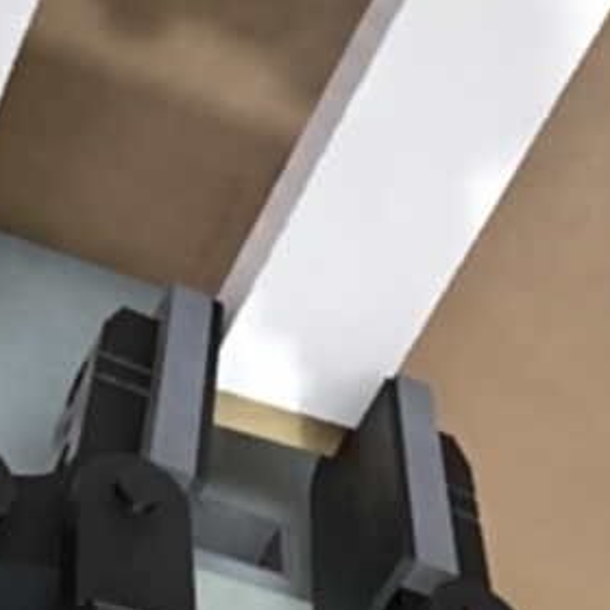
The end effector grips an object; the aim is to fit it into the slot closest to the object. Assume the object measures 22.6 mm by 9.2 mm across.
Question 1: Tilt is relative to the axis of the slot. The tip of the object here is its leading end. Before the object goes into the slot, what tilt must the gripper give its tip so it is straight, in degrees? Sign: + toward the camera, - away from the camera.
-2°

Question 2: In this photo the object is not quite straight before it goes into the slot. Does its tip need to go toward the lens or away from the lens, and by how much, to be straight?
Away from the lens, 2°

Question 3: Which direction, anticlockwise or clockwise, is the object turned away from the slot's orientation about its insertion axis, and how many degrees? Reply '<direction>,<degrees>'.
anticlockwise,6

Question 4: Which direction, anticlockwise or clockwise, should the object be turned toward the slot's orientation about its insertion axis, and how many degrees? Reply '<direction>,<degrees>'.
clockwise,6

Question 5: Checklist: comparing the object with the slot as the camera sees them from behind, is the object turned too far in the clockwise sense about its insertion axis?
No

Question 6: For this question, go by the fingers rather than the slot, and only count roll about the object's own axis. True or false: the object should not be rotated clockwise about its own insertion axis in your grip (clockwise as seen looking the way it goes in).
False

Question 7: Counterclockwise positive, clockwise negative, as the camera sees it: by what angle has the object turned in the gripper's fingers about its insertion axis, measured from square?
8°

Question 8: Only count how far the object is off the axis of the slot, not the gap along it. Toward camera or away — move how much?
1.6 mm toward the camera.
